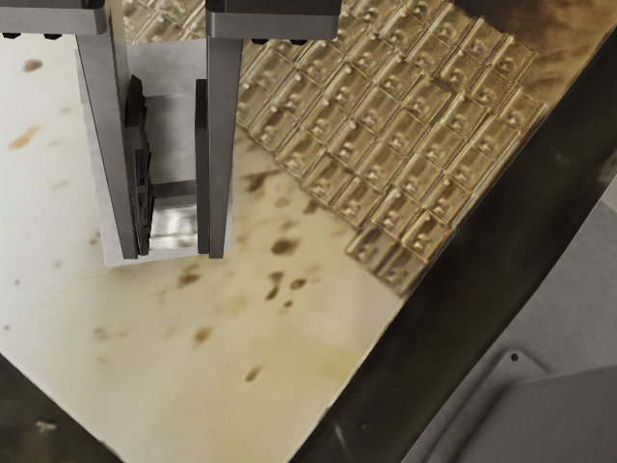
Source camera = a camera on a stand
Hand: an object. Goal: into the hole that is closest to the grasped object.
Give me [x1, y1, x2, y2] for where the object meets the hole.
[120, 160, 220, 260]
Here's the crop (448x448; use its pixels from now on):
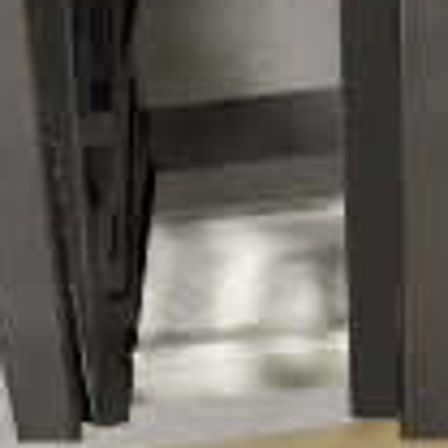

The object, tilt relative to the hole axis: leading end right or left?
right

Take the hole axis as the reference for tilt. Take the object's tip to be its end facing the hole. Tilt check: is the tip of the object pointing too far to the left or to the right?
right

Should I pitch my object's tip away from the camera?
No.

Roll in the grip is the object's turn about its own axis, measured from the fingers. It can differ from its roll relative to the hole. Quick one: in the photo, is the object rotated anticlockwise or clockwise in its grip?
It's rotated anticlockwise in its grip.

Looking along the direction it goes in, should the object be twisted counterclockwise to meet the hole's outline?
No.

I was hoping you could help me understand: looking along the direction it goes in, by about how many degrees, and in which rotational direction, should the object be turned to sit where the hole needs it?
8.5° clockwise
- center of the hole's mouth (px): [229, 132]
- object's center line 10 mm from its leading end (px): [242, 341]
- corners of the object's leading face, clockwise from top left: [118, 210], [365, 187], [376, 235], [133, 258]
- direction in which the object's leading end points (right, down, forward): [-0.07, -0.75, 0.66]
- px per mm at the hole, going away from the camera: 10.4
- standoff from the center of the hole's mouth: 8.0 mm
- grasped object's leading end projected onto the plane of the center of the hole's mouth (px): [230, 133]
